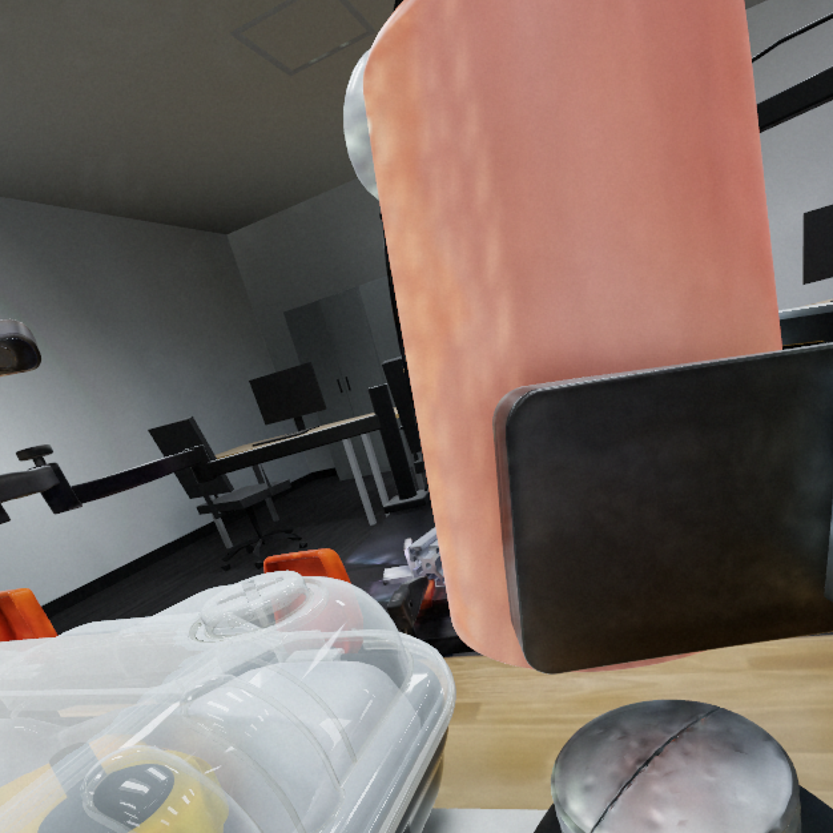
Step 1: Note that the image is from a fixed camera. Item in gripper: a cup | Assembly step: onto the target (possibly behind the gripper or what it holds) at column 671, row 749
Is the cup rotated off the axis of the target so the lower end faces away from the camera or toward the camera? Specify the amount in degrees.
1.4 degrees away
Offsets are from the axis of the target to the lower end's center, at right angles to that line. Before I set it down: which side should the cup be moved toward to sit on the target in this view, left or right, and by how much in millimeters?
Right, 4.4 millimeters
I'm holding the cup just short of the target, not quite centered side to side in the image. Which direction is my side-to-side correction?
Rightward.
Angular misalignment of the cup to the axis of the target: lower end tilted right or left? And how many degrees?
0.1 degrees left
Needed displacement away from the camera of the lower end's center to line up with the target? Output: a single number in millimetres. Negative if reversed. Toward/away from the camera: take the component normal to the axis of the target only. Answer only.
-3.2
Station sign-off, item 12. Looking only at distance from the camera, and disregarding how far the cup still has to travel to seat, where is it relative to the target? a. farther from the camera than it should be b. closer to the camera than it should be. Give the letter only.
a
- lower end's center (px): (612, 581)
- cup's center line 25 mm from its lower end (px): (581, 366)
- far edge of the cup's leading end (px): (609, 523)
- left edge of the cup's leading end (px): (455, 601)
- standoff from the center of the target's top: 23.9 mm
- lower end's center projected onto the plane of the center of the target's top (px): (635, 735)
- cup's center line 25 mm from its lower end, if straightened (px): (581, 365)
